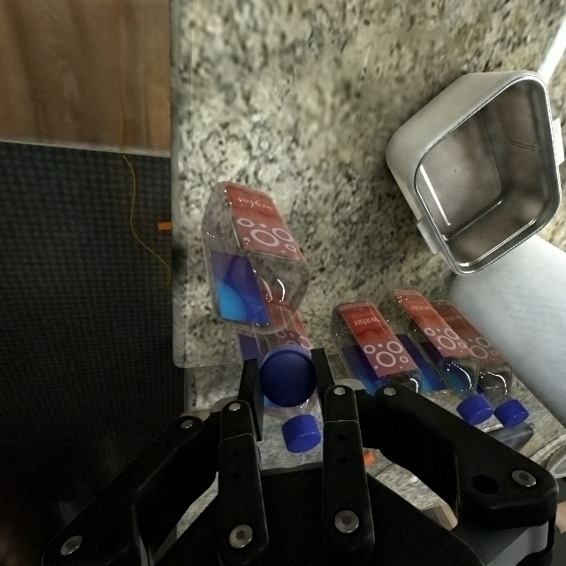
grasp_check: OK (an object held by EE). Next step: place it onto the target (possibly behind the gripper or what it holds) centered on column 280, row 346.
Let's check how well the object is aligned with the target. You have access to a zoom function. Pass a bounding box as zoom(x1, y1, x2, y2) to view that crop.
zoom(220, 290, 330, 400)
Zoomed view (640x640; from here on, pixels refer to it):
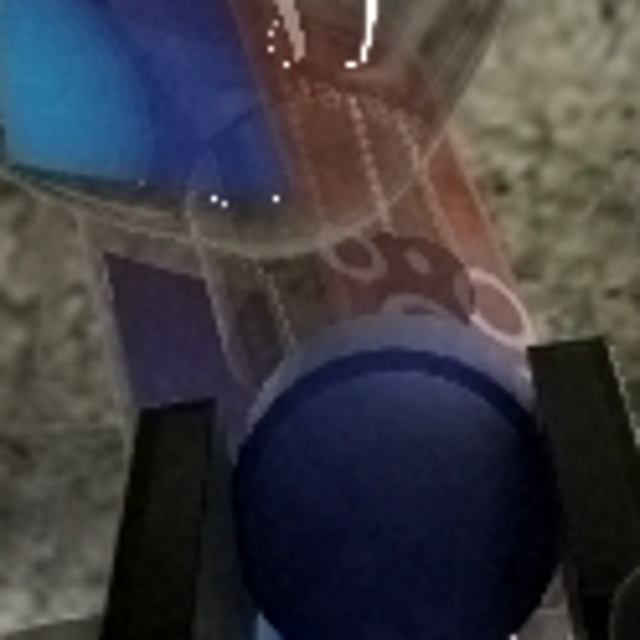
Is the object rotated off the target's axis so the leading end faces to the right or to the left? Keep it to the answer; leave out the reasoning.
right
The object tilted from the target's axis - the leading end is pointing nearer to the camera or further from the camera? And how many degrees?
41° further
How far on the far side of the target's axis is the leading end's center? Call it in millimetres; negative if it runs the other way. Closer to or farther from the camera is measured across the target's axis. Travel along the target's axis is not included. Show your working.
Leading end at (398, 471), target at (353, 326)
Gap along the axis ≈ 14.2 mm
Pushed straight on, it lands at (360, 360)
Its miss has a component of 34.4 px further from the camera
Scale that way ≈ 6.31 px/mm
Offset = 34.4 / 6.31 = 5.5 mm
So: 5.5
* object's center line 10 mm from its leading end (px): (397, 500)
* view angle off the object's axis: 15°
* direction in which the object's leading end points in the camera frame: [0.03, 0.00, 1.00]
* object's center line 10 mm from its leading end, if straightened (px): (427, 558)
